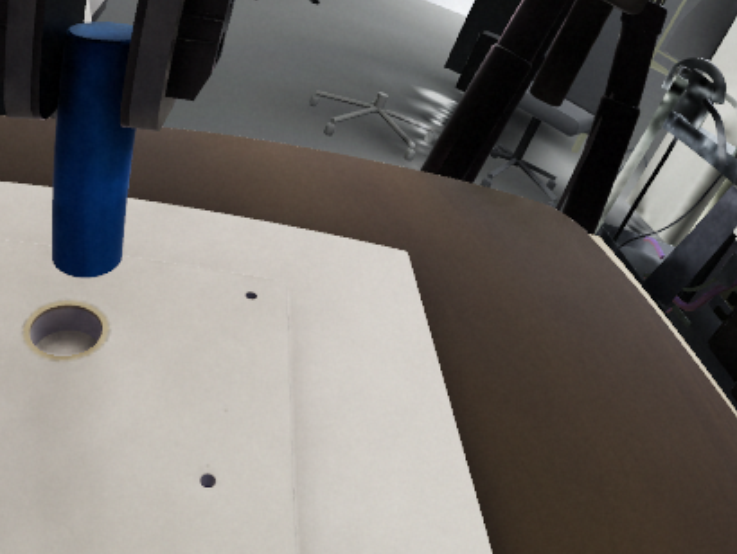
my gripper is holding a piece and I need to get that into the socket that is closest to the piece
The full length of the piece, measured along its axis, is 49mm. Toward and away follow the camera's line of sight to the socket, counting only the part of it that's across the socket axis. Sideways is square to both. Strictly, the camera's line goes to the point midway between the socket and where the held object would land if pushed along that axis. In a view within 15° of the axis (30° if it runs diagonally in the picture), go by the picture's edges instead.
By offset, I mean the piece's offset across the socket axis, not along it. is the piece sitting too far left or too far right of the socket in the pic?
too far right
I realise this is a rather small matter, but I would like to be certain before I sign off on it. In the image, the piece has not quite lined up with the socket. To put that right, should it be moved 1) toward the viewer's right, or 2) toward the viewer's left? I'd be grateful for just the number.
2
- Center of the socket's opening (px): (65, 328)
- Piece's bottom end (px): (87, 258)
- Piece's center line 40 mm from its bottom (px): (101, 77)
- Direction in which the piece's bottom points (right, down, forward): [-0.36, 0.67, 0.65]
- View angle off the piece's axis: 55.8°
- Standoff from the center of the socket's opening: 20 mm
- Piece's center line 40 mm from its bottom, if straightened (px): (104, 77)
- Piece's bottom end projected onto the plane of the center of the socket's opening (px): (86, 329)
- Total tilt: 0.8°
